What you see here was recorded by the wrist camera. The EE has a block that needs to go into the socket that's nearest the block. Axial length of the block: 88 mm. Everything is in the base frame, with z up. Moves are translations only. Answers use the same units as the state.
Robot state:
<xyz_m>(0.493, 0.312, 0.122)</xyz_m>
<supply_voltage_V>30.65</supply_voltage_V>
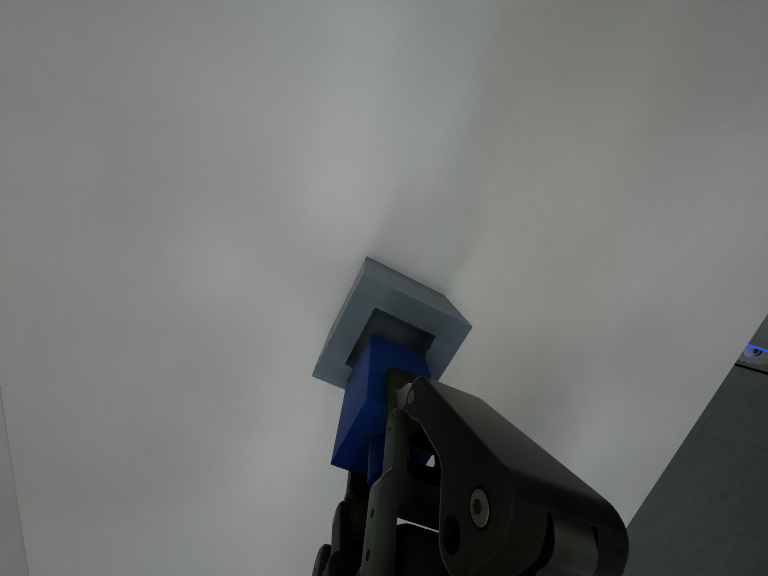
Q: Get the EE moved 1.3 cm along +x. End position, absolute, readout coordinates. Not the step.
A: (0.506, 0.312, 0.122)
